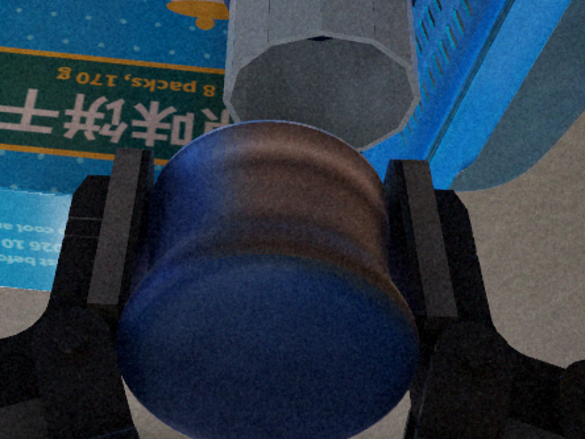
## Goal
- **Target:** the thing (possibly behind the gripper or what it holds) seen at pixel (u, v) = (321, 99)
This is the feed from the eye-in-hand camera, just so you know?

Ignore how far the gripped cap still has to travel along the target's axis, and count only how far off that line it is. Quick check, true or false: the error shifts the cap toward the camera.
False
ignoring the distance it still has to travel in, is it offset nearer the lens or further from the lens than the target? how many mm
further from the lens, 6 mm
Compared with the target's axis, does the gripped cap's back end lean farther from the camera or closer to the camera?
closer
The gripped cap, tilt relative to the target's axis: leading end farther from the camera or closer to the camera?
farther
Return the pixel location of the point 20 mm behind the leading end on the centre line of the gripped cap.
[267, 291]
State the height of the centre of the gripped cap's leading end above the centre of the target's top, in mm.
26
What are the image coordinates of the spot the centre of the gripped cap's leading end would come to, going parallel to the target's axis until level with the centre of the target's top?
[271, 116]
